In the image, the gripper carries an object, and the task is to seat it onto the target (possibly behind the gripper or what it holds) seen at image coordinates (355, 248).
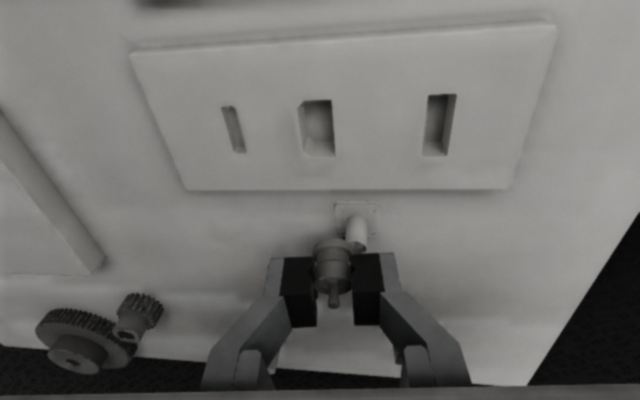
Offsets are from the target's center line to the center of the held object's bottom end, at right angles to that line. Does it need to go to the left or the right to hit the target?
right

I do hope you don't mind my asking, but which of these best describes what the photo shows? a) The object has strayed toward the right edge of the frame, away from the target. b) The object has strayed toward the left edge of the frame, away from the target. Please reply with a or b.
b

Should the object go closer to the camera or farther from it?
Farther

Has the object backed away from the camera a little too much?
No

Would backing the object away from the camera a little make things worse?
No

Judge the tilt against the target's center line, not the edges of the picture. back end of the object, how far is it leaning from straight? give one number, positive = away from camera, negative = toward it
+8°

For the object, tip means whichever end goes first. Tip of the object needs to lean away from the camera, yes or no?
Yes

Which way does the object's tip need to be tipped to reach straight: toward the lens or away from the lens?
Away from the lens, by 8°.

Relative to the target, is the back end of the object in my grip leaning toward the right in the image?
Yes
